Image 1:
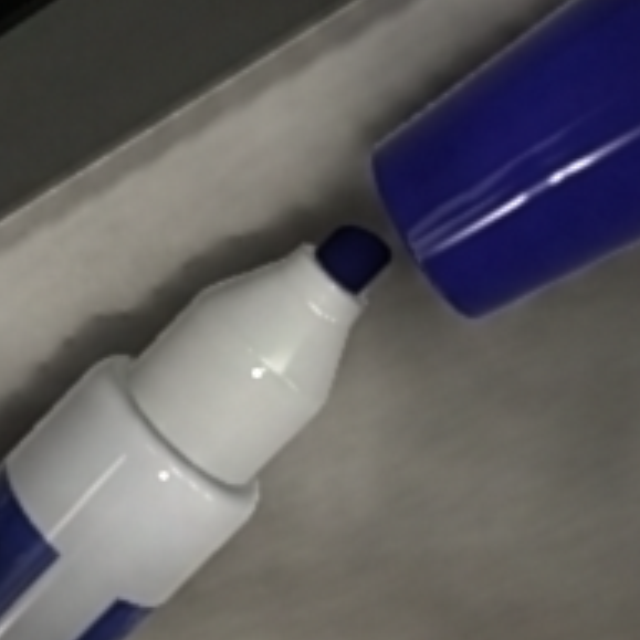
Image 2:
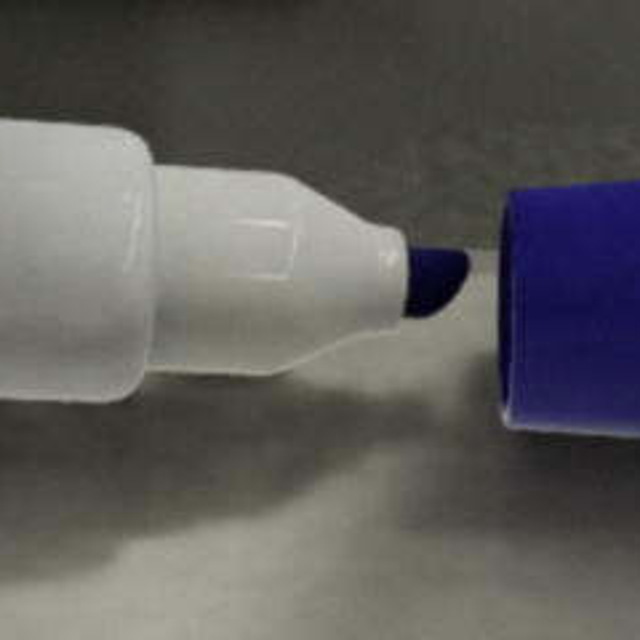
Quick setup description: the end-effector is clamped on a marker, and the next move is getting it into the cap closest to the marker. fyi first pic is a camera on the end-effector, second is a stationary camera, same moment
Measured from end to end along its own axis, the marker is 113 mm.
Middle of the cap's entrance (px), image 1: (426, 233)
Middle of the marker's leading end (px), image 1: (380, 234)
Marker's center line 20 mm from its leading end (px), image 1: (202, 416)
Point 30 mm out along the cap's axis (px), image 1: (118, 420)
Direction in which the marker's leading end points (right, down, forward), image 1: [0.66, -0.68, -0.33]
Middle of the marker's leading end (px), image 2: (466, 272)
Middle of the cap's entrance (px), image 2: (505, 309)
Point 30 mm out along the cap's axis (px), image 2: (47, 312)
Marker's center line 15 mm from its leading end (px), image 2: (243, 259)
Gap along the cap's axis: 2.5 mm
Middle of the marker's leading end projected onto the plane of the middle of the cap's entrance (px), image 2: (504, 271)
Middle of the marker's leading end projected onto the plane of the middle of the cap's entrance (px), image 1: (408, 217)

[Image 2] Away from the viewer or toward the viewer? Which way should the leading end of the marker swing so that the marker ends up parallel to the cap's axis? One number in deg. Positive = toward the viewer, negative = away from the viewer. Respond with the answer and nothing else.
15

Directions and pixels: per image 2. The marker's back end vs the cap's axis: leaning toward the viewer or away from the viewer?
Toward

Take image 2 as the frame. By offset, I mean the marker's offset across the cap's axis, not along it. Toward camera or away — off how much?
1.4 mm away from the camera.

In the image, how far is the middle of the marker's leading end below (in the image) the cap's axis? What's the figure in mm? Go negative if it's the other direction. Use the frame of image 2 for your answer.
-2.5

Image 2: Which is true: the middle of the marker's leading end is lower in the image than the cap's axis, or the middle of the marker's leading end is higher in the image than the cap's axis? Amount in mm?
2.5 mm higher

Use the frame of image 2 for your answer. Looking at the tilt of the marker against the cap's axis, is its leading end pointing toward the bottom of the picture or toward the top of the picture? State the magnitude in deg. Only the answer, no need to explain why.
3° down
